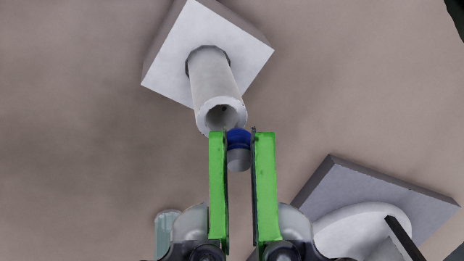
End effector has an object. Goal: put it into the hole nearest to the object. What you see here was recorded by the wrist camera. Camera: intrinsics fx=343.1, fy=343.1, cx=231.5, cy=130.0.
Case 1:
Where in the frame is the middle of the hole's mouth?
(222, 119)

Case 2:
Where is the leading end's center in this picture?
(237, 134)

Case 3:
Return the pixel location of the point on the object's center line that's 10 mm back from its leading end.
(238, 153)

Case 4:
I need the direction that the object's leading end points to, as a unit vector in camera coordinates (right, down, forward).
[-0.03, -0.78, 0.62]

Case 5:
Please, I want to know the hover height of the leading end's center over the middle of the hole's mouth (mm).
2 mm

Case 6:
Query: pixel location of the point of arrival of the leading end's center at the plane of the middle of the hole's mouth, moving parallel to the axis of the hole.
(236, 131)

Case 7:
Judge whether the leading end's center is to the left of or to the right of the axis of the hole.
Right

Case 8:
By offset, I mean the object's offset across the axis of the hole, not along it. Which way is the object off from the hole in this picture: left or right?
right

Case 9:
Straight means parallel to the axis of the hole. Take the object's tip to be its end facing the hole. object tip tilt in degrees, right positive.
11

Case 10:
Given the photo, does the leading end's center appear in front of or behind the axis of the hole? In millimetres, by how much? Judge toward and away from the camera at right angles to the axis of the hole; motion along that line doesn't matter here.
Behind, 8 mm

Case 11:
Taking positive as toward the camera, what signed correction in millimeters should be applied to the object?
+8 mm

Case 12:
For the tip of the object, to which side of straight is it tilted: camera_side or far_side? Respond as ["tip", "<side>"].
["tip", "camera_side"]

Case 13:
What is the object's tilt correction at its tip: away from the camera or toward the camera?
The tip needs 15° away from the camera.
